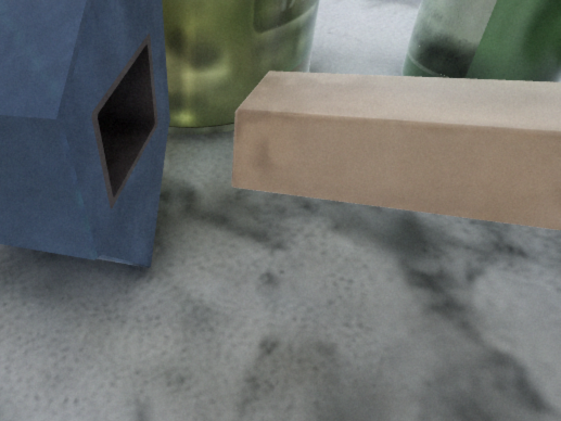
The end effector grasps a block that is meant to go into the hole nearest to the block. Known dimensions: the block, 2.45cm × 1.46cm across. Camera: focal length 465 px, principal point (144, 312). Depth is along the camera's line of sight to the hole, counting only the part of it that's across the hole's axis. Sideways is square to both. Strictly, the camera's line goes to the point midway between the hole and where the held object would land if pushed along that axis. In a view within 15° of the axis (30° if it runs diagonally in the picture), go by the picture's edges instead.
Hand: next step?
Tilt the block's tail end 5.5 degrees away from the camera, pivoting on its leading end. Turn it 10.6 degrees counterclockwise, as seen from its tail end. Shift the block 6 mm towards the camera. Then push it straight in.
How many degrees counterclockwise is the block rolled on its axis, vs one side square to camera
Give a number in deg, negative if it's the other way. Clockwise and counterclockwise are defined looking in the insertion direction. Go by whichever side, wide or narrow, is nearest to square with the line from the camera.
20.4
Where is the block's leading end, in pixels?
(250, 127)
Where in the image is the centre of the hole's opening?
(130, 120)
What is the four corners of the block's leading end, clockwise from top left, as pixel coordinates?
(268, 70), (261, 140), (230, 188), (234, 109)
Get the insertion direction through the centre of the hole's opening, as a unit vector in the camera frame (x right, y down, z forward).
[-0.94, -0.19, 0.27]
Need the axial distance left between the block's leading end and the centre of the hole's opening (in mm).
23 mm
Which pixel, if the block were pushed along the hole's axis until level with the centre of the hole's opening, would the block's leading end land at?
(139, 118)
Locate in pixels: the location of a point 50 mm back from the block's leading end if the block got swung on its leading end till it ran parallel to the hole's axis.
(546, 149)
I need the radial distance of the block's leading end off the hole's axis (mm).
6 mm
